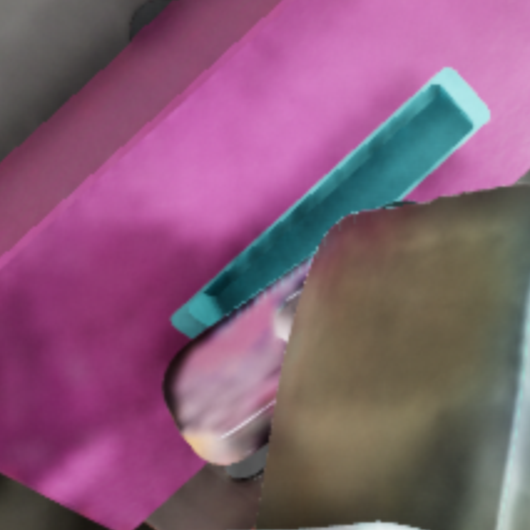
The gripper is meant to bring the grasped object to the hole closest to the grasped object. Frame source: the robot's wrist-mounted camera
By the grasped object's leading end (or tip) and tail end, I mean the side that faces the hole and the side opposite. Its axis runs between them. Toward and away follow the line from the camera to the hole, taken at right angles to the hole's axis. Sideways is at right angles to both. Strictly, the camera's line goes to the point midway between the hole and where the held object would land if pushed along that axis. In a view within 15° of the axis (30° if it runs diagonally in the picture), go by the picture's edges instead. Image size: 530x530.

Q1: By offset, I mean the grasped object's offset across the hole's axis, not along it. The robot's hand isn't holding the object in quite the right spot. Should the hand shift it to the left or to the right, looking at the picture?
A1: It should shift it to the right.

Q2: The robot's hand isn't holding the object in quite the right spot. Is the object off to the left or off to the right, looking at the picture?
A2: It's off to the left.

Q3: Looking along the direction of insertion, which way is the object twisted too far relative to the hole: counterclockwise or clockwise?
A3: clockwise

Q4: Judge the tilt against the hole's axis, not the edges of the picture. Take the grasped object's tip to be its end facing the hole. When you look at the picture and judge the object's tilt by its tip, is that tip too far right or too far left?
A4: The tip is too far left.

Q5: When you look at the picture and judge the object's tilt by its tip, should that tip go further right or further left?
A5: The tip should go further right.

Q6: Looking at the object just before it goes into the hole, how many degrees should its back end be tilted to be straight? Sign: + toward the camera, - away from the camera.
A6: -2°
